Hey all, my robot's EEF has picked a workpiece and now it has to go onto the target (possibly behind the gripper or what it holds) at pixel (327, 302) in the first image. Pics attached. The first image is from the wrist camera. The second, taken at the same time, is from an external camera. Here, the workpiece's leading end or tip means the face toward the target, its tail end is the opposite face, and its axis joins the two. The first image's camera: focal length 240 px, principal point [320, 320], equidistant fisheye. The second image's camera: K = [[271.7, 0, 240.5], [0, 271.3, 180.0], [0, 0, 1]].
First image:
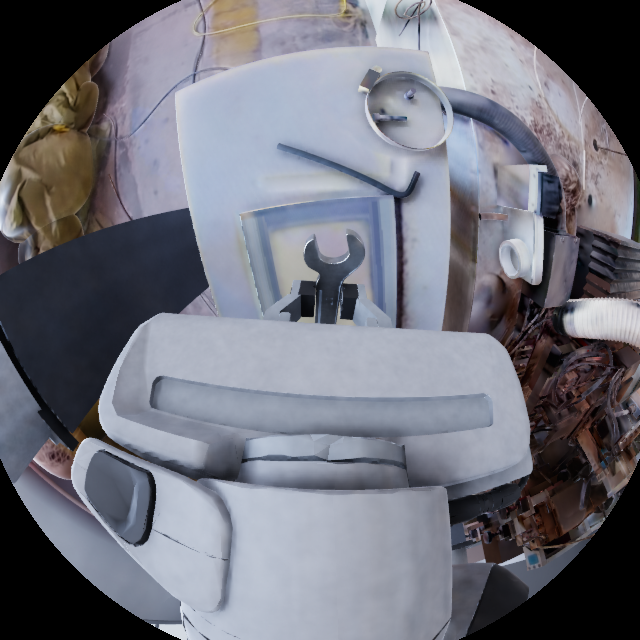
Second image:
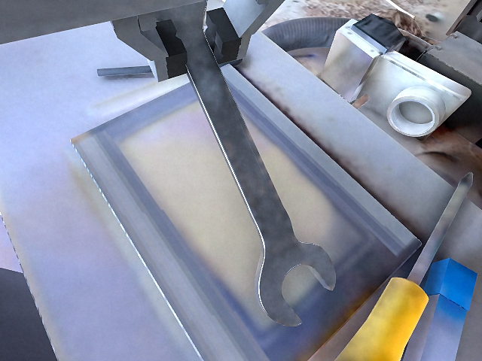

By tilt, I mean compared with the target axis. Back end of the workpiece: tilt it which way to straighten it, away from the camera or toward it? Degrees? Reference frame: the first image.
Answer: Toward the camera, 21°
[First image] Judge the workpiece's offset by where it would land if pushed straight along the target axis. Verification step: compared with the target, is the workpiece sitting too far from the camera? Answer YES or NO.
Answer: NO
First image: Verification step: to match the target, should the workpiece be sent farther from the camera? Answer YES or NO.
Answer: YES
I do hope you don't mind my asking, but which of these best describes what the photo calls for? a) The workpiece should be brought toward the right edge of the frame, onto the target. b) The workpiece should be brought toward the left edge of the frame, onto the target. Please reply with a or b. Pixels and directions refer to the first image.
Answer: a
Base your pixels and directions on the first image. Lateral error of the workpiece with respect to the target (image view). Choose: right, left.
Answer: Left
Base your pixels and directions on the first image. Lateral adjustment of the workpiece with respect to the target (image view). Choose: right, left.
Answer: Right
